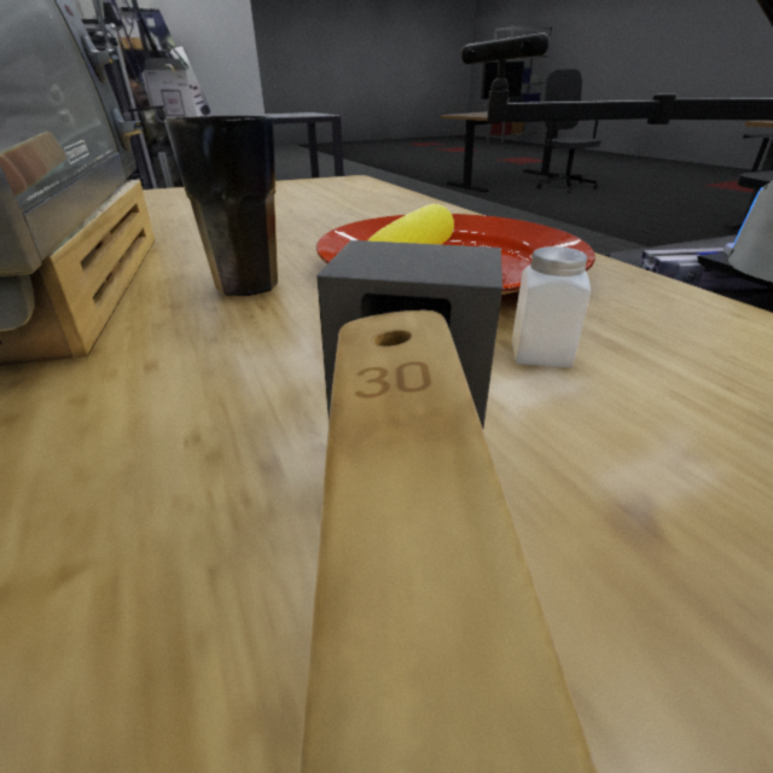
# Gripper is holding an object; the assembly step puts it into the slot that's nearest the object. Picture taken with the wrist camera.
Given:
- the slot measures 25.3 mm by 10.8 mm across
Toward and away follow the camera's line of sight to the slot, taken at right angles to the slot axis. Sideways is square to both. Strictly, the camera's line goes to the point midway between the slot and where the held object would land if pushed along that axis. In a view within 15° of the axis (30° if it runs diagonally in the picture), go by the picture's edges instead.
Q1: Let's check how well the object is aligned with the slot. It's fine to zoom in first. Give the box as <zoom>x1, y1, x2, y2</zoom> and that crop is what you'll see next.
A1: <zoom>180, 200, 530, 550</zoom>
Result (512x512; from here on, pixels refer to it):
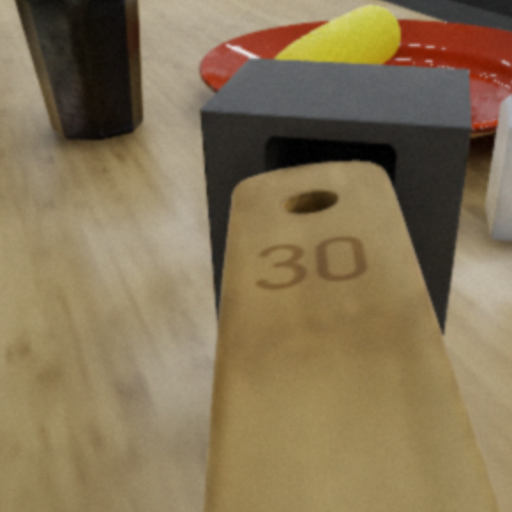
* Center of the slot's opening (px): [329, 167]
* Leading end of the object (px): [309, 186]
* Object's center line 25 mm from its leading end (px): [317, 260]
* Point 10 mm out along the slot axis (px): [320, 189]
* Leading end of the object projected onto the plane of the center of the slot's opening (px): [327, 147]
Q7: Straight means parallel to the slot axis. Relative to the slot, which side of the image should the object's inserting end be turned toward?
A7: Right
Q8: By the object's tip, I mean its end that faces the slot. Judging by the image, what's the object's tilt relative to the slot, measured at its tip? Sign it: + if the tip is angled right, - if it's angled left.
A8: -12°
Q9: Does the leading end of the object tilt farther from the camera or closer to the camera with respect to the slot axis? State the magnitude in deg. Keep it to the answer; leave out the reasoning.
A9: 6° farther
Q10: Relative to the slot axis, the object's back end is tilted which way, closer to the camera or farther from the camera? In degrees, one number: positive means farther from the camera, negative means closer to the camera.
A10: -6
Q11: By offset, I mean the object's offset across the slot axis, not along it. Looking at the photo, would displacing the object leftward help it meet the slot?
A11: No
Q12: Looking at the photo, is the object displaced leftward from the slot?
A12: Yes
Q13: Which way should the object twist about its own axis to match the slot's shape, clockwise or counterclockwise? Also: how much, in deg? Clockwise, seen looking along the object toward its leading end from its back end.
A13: 8° clockwise
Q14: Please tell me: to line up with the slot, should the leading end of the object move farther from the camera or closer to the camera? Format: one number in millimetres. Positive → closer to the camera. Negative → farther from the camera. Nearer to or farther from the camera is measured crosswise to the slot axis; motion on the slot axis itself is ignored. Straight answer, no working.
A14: -4
